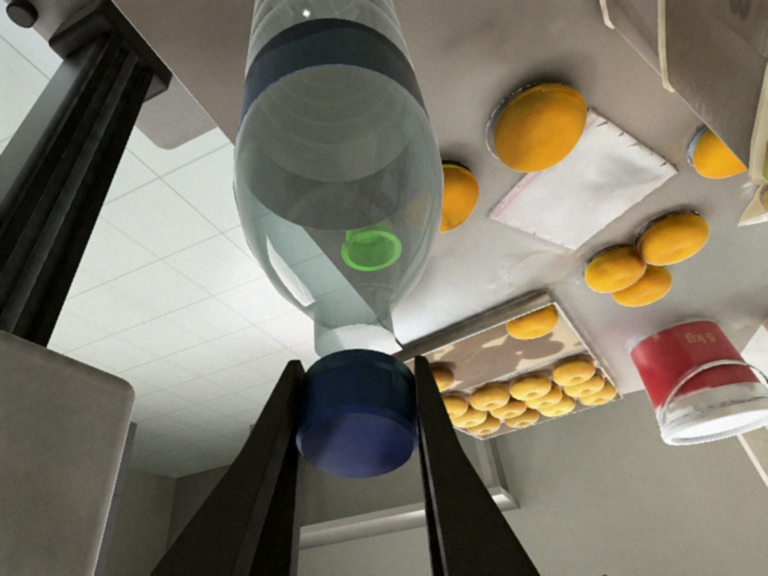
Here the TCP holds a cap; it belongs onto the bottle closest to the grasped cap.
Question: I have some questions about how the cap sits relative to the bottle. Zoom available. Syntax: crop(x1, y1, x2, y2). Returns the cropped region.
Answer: crop(250, 290, 440, 480)
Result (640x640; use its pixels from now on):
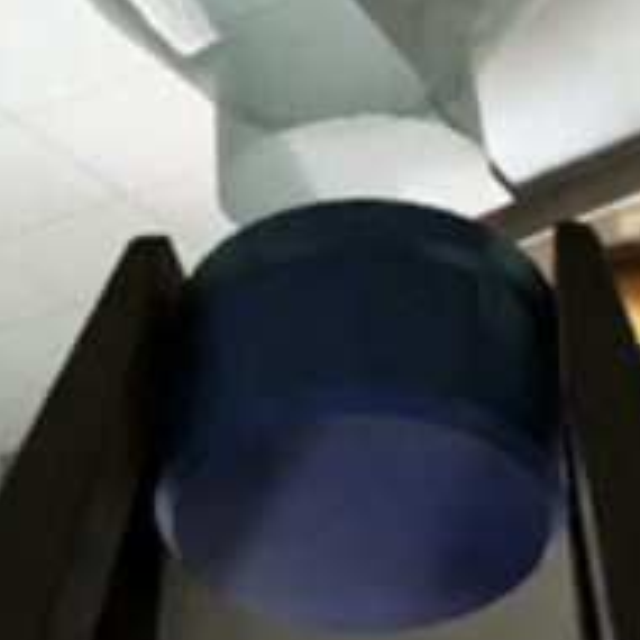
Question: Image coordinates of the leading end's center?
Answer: (368, 336)
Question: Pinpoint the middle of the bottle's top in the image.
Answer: (354, 188)
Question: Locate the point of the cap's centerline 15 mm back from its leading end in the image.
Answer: (364, 478)
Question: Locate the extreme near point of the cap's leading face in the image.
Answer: (362, 197)
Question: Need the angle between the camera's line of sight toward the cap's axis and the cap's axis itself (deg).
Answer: 50 degrees
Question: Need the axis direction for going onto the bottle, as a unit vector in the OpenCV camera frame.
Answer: [-0.12, -0.80, 0.59]
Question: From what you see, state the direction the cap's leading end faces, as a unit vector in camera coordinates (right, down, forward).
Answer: [-0.02, -0.60, 0.80]
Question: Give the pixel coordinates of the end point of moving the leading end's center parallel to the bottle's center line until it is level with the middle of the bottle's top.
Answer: (357, 205)
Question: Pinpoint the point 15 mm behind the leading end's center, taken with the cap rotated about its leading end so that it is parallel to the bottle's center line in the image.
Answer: (383, 501)
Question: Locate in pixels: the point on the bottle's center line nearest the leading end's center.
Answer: (366, 320)
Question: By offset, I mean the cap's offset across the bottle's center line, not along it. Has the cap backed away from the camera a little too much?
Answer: Yes
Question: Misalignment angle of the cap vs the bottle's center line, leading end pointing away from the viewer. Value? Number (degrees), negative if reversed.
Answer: 17
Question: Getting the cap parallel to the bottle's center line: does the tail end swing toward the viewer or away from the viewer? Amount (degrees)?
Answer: Away, 17 degrees
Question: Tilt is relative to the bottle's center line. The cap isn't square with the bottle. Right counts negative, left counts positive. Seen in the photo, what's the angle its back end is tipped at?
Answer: 6°
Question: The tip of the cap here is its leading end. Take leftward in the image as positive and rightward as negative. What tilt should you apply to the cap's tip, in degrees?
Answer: 6°
